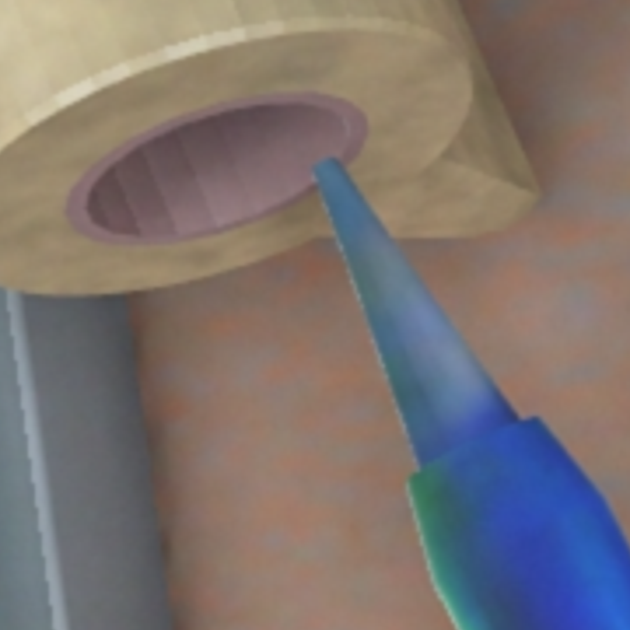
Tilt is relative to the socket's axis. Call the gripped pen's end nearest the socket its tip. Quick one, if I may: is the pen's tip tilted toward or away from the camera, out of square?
Toward
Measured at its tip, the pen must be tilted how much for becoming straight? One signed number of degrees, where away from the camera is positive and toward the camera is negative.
+7°
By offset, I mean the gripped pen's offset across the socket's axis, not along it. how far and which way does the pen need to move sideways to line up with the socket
6 mm left
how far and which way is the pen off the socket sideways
6 mm right
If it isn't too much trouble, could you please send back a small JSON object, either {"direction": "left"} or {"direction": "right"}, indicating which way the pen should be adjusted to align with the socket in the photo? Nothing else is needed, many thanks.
{"direction": "left"}
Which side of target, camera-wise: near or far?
Far.
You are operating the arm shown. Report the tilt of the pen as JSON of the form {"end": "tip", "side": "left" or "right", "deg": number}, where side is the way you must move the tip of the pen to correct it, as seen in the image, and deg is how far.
{"end": "tip", "side": "right", "deg": 4}
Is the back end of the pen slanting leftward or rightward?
It slants rightward.
